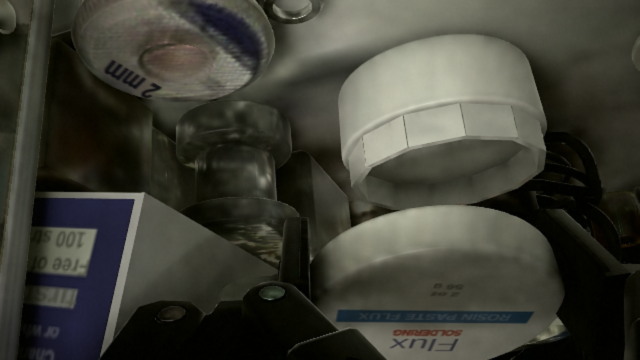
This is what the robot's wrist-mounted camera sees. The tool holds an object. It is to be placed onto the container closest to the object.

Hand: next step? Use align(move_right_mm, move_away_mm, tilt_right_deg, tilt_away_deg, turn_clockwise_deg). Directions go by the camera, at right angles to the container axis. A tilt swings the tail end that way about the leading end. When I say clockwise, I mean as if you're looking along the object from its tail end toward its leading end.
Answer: align(10.2, 12.7, -2, 19, 0)

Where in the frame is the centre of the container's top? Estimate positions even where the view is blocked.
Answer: (447, 178)

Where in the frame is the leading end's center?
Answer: (426, 277)

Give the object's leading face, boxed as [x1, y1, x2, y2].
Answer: [304, 202, 552, 332]

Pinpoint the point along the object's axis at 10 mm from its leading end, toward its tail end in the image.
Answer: (432, 311)

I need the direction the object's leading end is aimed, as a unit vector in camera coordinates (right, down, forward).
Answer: [-0.03, -0.76, 0.65]

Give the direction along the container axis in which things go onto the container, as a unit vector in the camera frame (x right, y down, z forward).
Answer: [-0.08, -0.92, 0.38]

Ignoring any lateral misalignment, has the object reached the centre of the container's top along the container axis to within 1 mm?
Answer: no

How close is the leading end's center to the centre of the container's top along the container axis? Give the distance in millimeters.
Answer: 31 mm

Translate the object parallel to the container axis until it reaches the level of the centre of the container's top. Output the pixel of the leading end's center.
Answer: (409, 168)

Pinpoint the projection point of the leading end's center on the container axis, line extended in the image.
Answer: (465, 281)

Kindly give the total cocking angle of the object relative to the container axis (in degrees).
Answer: 19
